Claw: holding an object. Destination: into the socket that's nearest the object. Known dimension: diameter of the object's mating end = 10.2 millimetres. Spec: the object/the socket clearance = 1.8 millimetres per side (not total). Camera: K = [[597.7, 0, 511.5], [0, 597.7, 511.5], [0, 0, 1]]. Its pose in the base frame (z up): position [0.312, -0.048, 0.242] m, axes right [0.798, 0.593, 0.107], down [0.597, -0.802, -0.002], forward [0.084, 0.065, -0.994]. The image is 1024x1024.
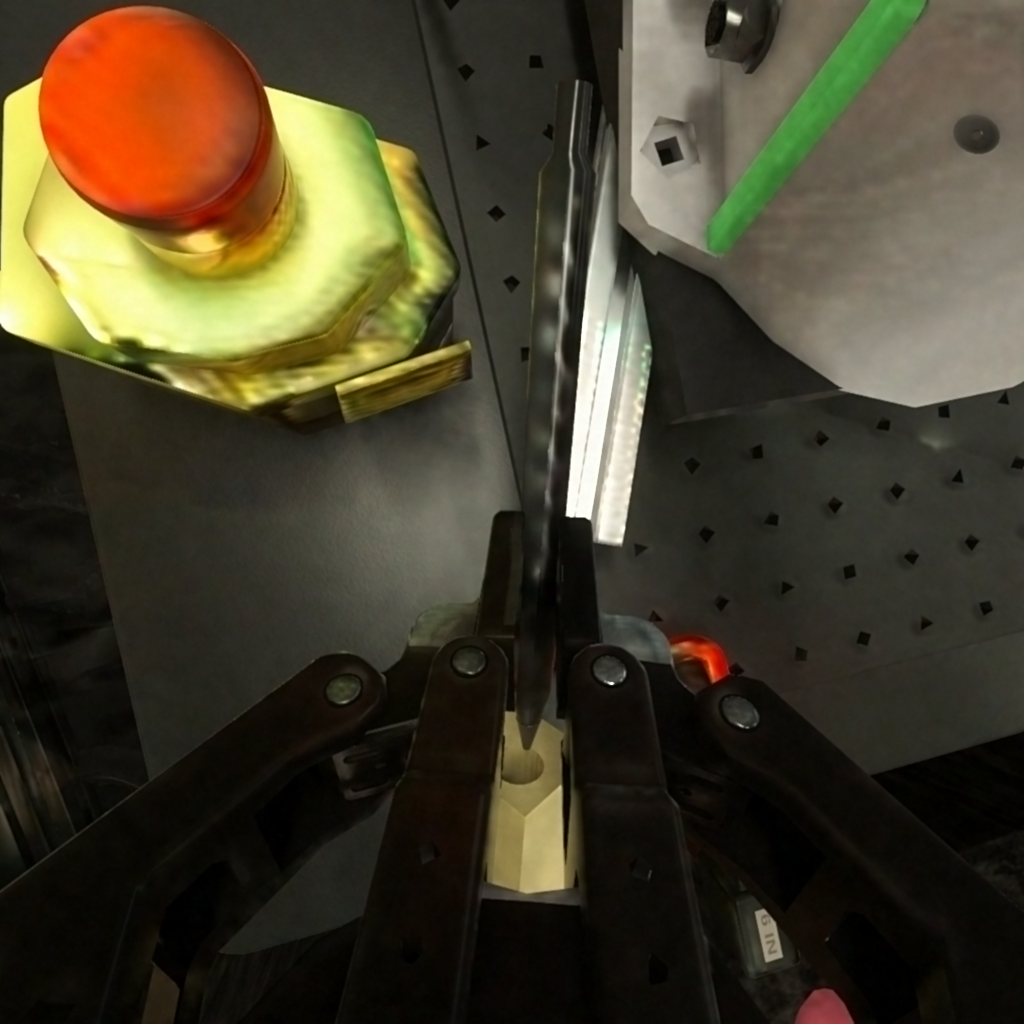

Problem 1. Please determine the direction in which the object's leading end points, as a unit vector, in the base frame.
[0.55, -0.74, -0.39]
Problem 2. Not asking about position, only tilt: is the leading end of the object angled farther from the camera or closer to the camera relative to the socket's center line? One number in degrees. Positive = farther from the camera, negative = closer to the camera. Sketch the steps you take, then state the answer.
If it were straight, the object would be seen about 46° from end-on
It's seen about 46° from end-on
Its tail end leans 46 - 46 = 0°
Answer: 0
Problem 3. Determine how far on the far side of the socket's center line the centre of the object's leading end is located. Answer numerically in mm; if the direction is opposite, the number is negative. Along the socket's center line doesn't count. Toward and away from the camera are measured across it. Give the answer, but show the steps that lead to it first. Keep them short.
Leading end at (526, 747), socket at (518, 764)
Gap along the axis ≈ 9.2 mm
Pushed straight in, it lands at (524, 773)
Its miss has a component of 9.0 px closer to the camera
Scale that way ≈ 2.89 px/mm
Offset = 9.0 / 2.89 = 3.1 mm
Answer: -3.1
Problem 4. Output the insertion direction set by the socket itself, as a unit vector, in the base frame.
[0.54, -0.75, -0.38]
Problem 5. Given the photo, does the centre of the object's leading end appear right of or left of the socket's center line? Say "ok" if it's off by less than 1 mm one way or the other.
right
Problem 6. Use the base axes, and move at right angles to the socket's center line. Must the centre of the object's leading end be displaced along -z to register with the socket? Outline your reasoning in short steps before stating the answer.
Move right ≈ -1.8 mm, along [0.83, 0.53, 0.15]
Move farther from the camera ≈ 3.1 mm, along [-0.09, 0.40, -0.91]
z: -1.8 × 0.15 + 3.1 × -0.91 = -3.1 mm
Answer: yes
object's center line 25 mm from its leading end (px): (532, 668)
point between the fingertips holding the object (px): (540, 546)
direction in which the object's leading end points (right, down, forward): [-0.05, 0.92, 0.39]
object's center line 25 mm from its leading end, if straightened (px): (532, 667)
